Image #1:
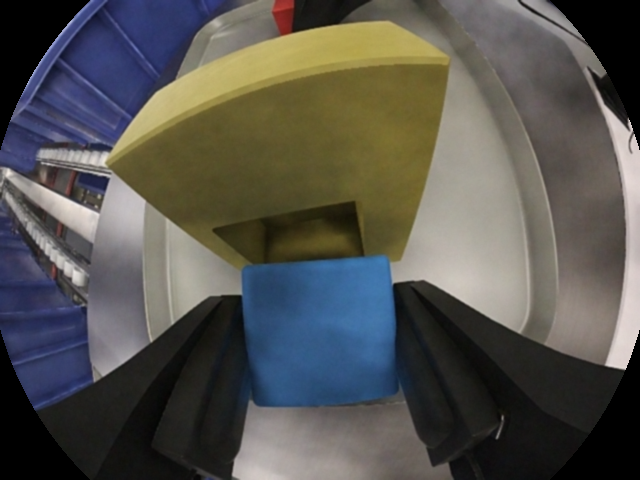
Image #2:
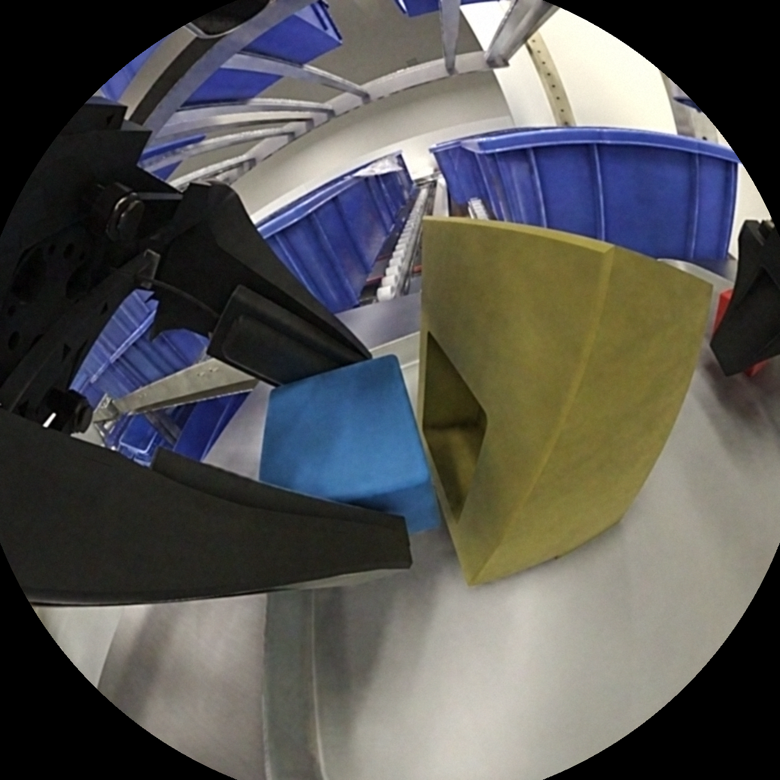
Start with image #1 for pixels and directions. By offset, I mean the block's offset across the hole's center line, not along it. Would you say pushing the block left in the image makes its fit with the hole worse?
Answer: No

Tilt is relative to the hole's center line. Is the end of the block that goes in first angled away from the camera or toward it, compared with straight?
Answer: toward
